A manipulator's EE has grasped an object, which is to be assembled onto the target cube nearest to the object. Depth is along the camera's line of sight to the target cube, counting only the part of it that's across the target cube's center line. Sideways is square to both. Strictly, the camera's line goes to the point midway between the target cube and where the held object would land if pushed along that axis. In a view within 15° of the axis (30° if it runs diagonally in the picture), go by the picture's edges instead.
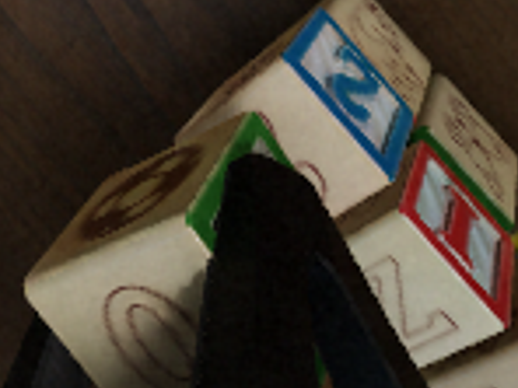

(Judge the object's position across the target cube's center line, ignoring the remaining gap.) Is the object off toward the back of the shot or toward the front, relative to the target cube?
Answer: Toward the back
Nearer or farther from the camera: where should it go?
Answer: nearer
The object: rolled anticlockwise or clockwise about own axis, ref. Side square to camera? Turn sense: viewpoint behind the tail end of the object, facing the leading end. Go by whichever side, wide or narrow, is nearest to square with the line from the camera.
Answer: clockwise
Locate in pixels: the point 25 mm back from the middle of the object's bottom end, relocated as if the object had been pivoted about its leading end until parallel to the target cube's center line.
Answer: (167, 310)
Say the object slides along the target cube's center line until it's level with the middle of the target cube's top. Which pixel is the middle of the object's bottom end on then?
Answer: (263, 162)
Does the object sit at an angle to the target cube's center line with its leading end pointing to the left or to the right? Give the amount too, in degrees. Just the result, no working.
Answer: left, 3°
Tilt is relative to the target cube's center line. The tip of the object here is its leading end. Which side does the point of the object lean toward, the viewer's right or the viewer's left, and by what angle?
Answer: The viewer's left, 3°
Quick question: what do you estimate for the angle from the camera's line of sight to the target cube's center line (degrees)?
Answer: 33°
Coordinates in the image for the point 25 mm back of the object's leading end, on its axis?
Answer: (174, 319)
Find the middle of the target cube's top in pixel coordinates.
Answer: (275, 163)
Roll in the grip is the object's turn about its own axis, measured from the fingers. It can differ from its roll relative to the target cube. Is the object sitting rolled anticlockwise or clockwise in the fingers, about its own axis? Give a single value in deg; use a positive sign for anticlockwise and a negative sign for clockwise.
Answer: -2
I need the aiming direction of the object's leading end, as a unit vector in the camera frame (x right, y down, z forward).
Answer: [0.34, -0.45, 0.83]
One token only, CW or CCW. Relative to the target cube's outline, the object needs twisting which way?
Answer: CCW
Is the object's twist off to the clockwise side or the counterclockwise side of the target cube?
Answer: clockwise
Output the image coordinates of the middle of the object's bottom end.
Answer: (228, 215)
